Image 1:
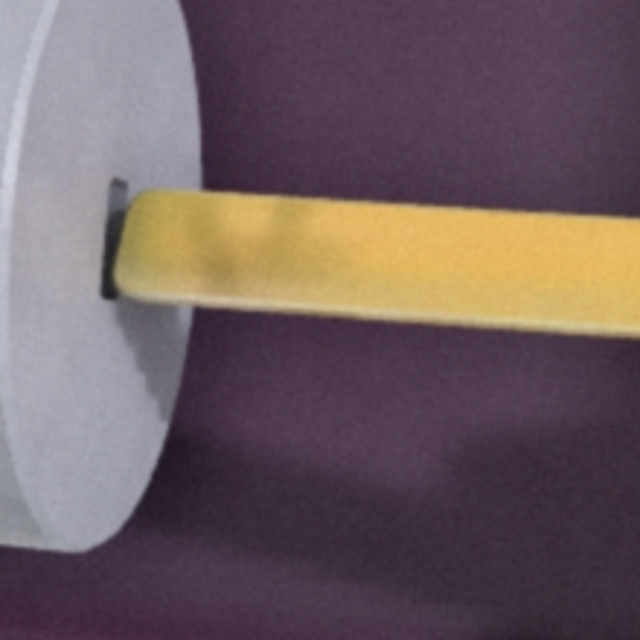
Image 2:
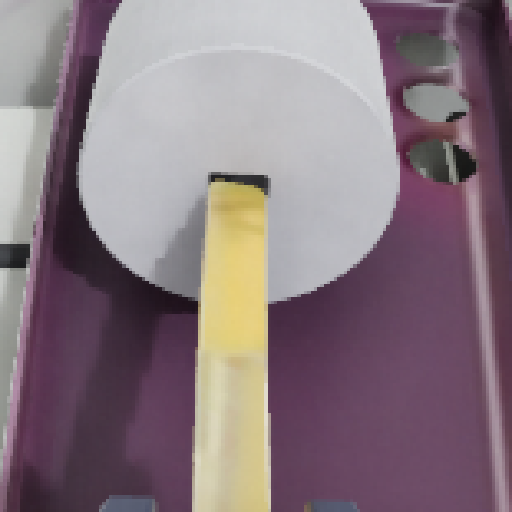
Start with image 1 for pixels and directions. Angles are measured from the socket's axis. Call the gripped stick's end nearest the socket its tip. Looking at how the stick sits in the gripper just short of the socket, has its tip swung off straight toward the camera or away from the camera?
Its tip has swung 6.6° away from the camera.

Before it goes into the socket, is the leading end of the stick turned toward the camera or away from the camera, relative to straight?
away

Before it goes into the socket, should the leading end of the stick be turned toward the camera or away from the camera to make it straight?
toward

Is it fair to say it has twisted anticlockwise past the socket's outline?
No
